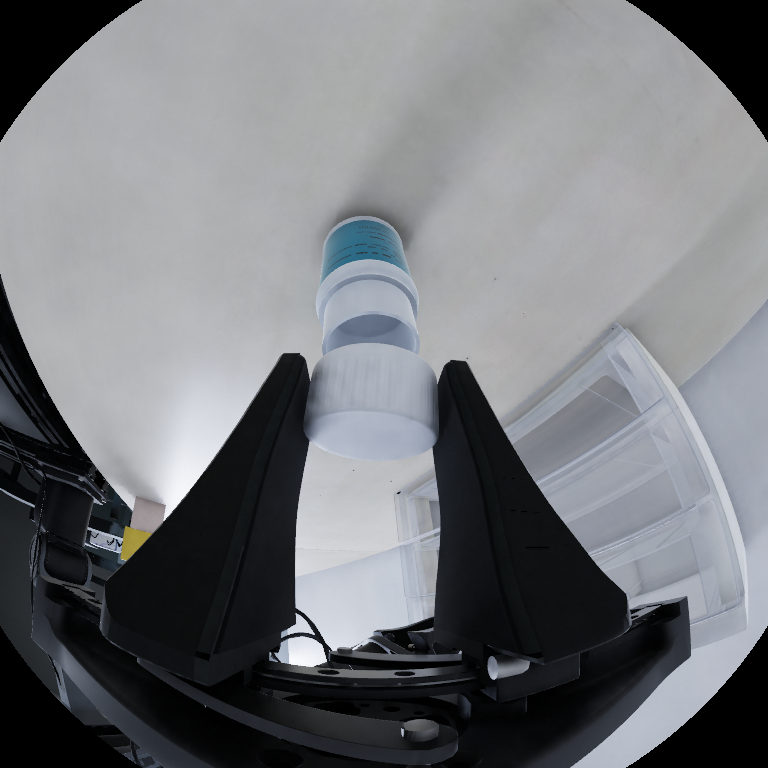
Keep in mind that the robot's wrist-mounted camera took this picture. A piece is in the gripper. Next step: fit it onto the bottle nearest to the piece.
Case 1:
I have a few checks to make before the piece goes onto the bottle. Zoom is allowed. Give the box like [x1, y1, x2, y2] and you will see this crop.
[290, 270, 490, 470]
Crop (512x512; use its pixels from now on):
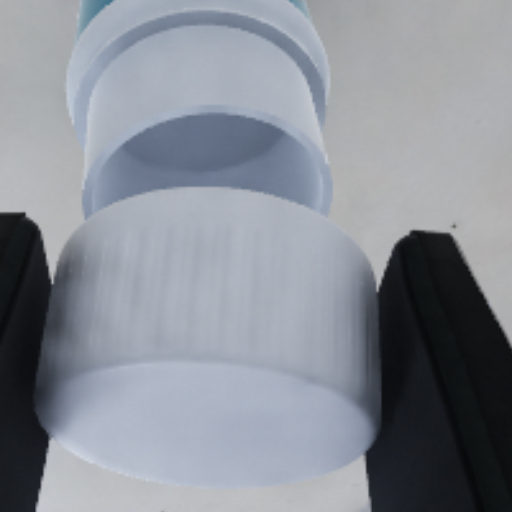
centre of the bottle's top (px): x=208, y=204
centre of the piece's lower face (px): x=215, y=287
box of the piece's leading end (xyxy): [57, 183, 375, 361]
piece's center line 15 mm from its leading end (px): x=207, y=409
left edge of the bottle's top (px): x=82, y=216
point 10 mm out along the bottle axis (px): x=213, y=266
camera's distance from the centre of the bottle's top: 9.8 cm
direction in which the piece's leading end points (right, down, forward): [0.04, -0.84, 0.54]
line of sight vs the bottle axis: 45°
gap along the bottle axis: 12.8 mm
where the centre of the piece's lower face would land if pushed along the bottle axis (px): x=208, y=206
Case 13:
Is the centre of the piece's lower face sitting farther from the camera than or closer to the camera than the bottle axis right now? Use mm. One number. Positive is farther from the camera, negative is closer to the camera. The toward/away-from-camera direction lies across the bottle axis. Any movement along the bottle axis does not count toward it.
0.4
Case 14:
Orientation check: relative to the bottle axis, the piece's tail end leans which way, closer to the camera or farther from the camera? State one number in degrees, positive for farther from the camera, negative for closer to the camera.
6
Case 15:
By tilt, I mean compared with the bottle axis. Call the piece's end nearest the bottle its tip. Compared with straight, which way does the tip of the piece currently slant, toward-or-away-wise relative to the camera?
Toward the camera
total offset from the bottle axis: 0.4 mm
